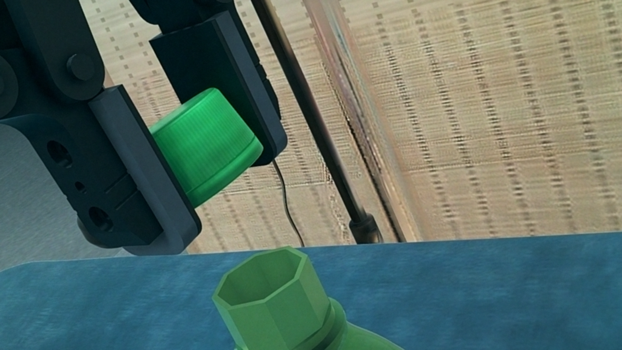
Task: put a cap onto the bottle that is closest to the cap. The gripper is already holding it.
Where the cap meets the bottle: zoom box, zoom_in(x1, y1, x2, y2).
zoom_in(60, 40, 370, 350)
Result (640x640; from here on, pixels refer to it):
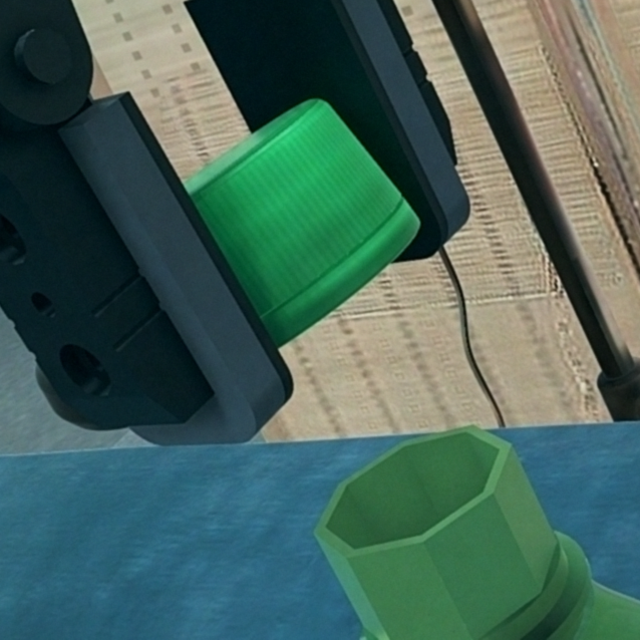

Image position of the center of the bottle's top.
[412, 488]

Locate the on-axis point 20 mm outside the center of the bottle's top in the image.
[340, 346]

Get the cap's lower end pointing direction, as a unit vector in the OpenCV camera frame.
[0.56, 0.80, 0.22]

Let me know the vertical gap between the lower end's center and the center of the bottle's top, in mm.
25.0 mm

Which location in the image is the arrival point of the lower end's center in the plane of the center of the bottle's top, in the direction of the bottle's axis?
[400, 476]

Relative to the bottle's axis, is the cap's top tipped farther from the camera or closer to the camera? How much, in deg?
farther, 10.5°

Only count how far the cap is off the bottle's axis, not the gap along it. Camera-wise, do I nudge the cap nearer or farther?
nearer

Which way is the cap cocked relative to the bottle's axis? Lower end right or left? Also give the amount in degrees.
right, 9.6°

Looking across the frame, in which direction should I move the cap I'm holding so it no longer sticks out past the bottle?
To the right.

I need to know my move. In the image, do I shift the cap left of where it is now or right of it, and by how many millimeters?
Right of it, 0.7 mm
